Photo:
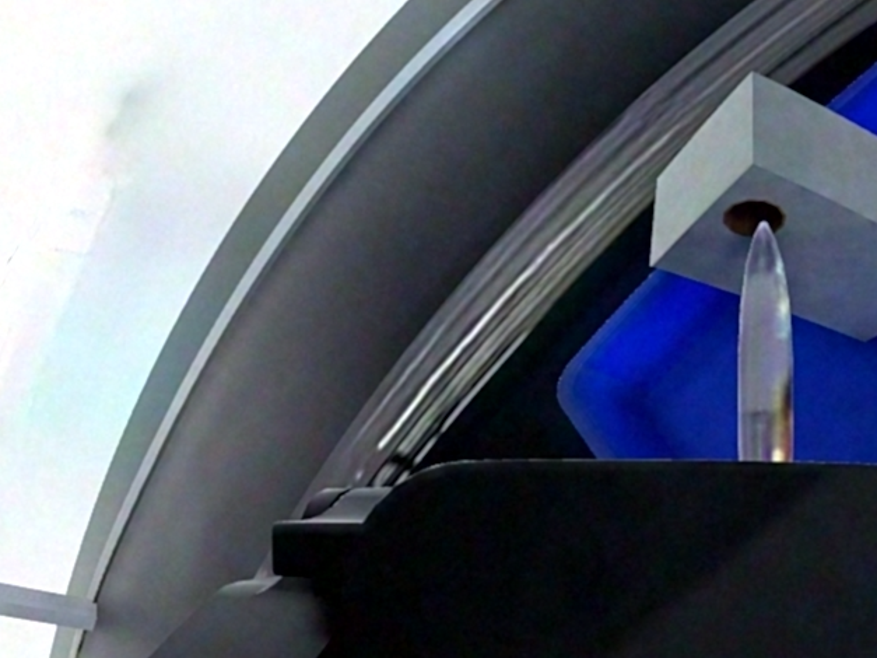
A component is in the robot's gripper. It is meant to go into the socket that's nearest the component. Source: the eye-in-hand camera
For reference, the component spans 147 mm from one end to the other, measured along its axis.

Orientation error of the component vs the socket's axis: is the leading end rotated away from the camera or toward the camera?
toward
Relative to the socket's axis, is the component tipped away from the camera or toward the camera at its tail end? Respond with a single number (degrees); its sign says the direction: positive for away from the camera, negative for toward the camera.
3
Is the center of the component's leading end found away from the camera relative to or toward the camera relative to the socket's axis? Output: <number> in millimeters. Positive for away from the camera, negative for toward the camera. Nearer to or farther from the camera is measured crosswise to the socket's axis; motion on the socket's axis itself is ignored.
-1.8
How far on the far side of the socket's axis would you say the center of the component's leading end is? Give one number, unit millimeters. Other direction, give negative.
-1.8
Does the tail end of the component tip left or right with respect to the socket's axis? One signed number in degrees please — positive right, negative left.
0
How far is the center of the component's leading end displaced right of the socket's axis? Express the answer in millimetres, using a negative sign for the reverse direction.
2.7
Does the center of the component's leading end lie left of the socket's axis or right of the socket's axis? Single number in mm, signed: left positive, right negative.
-2.7
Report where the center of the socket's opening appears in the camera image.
(754, 218)
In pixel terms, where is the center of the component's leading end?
(763, 223)
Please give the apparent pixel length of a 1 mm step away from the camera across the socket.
2.1
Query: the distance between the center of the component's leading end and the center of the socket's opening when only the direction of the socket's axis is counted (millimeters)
3.3 mm
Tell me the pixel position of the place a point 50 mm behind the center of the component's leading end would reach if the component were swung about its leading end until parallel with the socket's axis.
(764, 377)
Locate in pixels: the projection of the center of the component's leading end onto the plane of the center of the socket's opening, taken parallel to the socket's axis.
(763, 215)
